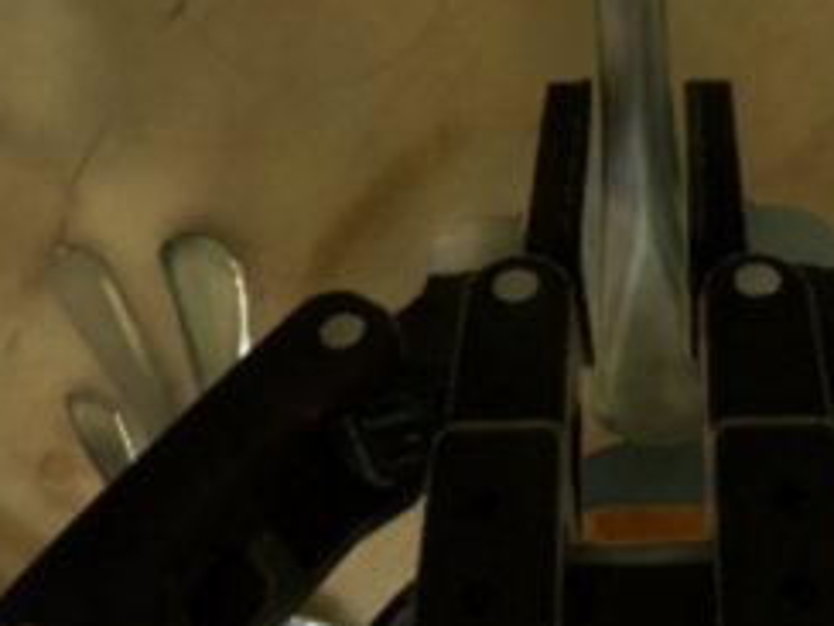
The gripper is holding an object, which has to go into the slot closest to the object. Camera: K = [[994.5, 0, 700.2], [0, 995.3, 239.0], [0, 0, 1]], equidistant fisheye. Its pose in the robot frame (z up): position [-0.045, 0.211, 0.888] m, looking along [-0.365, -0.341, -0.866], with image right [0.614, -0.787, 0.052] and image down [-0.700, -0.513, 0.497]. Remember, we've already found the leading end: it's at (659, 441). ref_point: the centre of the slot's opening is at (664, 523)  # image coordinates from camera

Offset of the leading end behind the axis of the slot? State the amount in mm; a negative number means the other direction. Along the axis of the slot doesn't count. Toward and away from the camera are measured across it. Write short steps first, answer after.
Leading end at (659, 441), slot at (664, 523)
Gap along the axis ≈ 12.2 mm
Pushed straight in, it lands at (661, 484)
Its miss has a component of 39.3 px away from the viewer
Scale that way ≈ 3.42 px/mm
Offset = 39.3 / 3.42 = 11.5 mm
So: 11.5
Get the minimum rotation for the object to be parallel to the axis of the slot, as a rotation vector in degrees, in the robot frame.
[-7, 9, -1]
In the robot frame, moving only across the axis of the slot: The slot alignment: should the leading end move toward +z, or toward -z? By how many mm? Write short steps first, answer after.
Move to the right ≈ 0.2 mm, along [0.63, -0.78, -0.01]
Move away from the viewer ≈ -11.5 mm, along [-0.01, 0.01, -1.00]
z: 0.2 × -0.01 + -11.5 × -1.0 = 11.5 mm
So: +z, 11.5 mm
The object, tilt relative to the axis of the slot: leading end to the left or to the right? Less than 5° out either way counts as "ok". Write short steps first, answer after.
Leading end at (659, 441)
50 mm back along its center line: (645, 258)
If it were straight, that would be at (648, 223)
The difference has a component of 4.3 px to the left
At about 5.91 px/mm, that's 4.3 / 5.91 = 0.7 mm
Its tail end leans asin(0.7 / 50) = 1° that way, so its leading end points to the right
So: ok
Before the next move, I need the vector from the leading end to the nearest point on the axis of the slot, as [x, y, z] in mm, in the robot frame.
[0.2, -0.3, 11.5]
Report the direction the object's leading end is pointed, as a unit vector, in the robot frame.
[-0.76, -0.62, -0.20]
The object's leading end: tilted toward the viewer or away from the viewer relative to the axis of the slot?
away
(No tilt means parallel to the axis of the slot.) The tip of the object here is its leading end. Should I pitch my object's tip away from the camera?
No.
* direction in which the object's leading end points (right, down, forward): [0.01, 0.75, 0.67]
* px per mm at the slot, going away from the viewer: 3.6
